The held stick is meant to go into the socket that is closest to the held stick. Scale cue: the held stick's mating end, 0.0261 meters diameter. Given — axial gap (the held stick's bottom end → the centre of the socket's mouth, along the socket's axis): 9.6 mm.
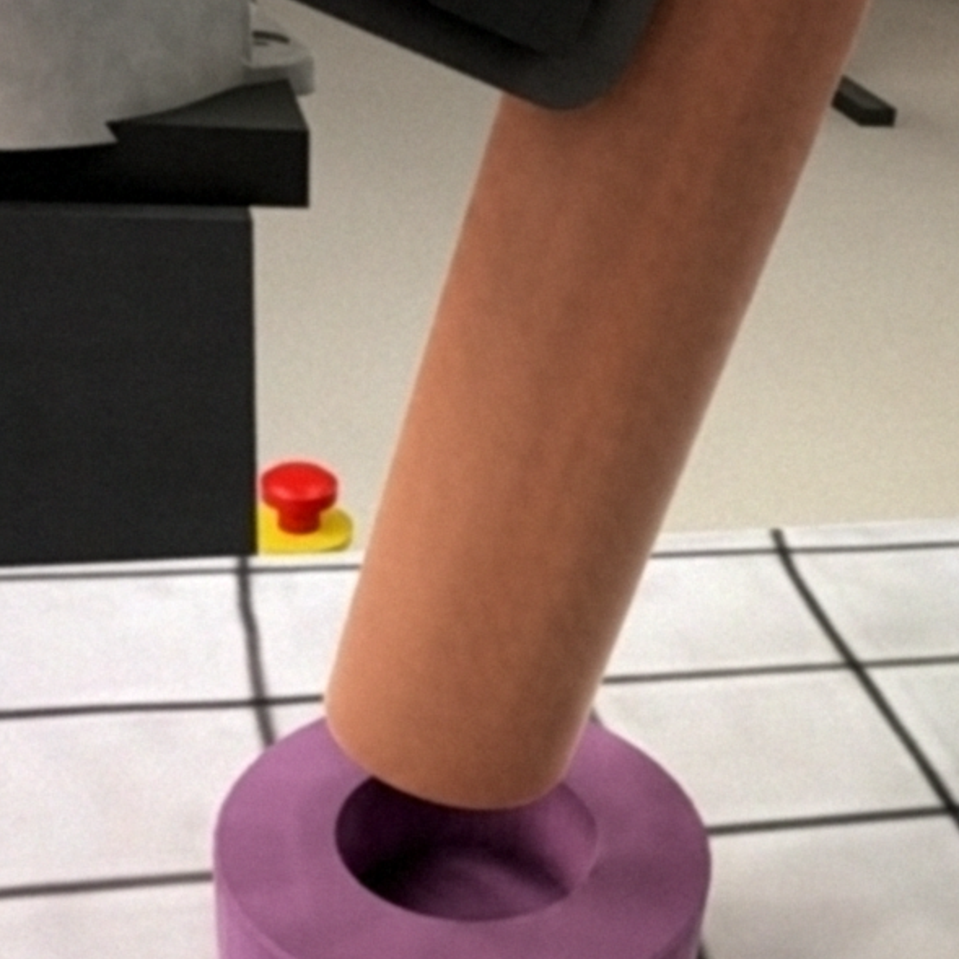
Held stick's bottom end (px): (443,740)
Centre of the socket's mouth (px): (468,831)
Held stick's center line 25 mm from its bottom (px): (515,530)
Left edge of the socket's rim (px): (334,823)
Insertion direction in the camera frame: [-0.13, 0.81, 0.57]
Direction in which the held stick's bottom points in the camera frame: [-0.34, 0.81, 0.47]
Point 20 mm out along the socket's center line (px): (480,675)
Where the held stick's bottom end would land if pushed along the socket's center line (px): (439,812)
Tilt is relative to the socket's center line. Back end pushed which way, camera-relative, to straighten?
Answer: Toward the camera.
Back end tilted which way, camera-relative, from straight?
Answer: Away from the camera.
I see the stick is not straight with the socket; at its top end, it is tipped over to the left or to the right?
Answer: It is tipped to the right.
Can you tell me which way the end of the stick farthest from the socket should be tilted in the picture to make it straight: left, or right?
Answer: Left
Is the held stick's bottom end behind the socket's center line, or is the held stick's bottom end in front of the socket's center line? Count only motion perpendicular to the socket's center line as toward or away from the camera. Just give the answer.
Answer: Behind
